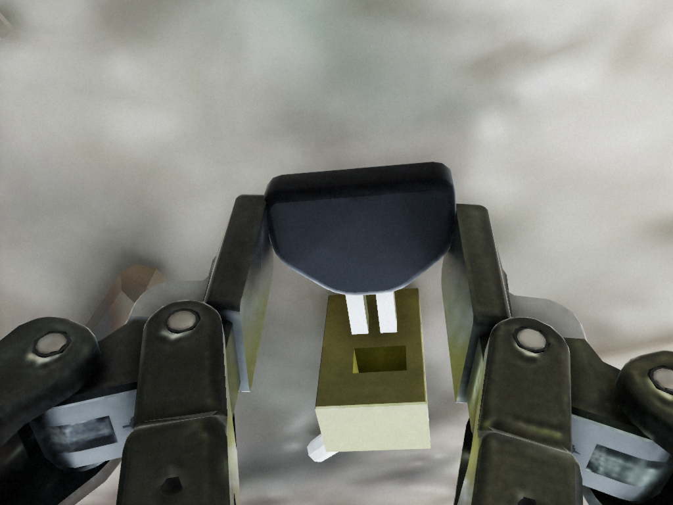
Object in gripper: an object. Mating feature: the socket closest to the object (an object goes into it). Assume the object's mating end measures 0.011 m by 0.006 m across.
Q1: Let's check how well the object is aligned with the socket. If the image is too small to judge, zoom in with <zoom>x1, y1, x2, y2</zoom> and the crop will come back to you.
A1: <zoom>280, 170, 500, 390</zoom>
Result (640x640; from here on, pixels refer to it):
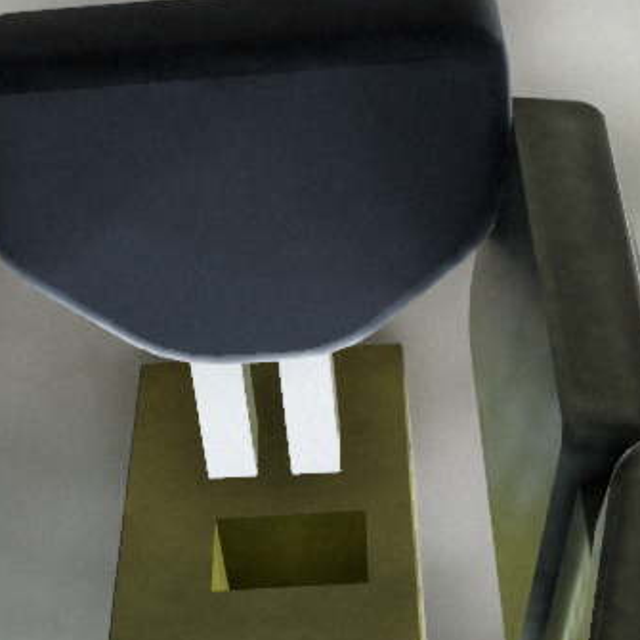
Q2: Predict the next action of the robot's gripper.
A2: It's lined up and straight, so push it straight in.
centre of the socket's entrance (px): (289, 550)
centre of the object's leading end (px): (274, 449)
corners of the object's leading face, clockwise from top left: (211, 428), (339, 422), (340, 471), (208, 478)
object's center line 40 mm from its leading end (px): (222, 40)
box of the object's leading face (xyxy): [208, 422, 340, 478]
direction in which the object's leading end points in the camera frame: [0.13, 0.80, 0.59]
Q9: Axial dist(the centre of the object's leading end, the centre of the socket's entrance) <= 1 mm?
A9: no
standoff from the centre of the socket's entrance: 1.23 cm
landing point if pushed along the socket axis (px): (290, 551)
